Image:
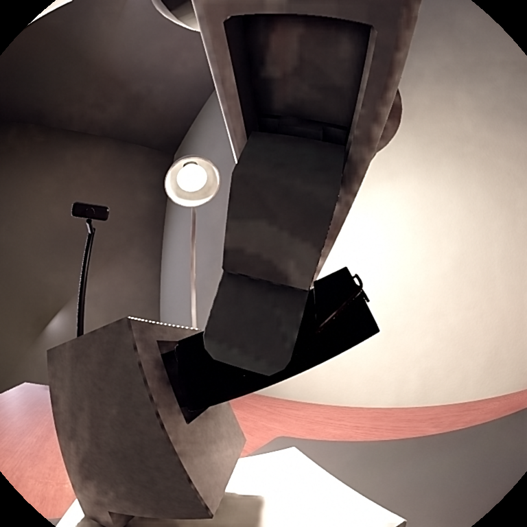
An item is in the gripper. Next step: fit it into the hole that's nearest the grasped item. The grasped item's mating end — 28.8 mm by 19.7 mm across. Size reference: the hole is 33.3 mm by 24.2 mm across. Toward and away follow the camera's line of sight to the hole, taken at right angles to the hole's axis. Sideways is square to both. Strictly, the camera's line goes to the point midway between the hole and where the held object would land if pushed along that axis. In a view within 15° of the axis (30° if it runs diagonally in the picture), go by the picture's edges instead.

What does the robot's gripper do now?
Twist the item 2.0° counterclockwise, as seen from its tail end. Then slide it straight in.
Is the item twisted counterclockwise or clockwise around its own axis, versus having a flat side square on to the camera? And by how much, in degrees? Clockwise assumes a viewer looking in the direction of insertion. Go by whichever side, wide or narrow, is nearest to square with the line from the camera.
clockwise, 1.3°
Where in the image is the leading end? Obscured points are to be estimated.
(196, 375)
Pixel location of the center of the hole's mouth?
(193, 375)
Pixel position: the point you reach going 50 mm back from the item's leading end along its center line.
(338, 315)
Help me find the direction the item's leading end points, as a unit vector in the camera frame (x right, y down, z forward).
[-0.92, 0.40, -0.05]
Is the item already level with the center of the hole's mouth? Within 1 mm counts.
yes
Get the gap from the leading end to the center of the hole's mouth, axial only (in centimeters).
0.1 cm
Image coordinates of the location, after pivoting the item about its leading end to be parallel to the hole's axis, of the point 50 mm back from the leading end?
(339, 318)
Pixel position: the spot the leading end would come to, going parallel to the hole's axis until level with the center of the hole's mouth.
(194, 375)
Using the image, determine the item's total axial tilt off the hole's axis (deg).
1.2°
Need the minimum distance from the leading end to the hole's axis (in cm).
0.0 cm
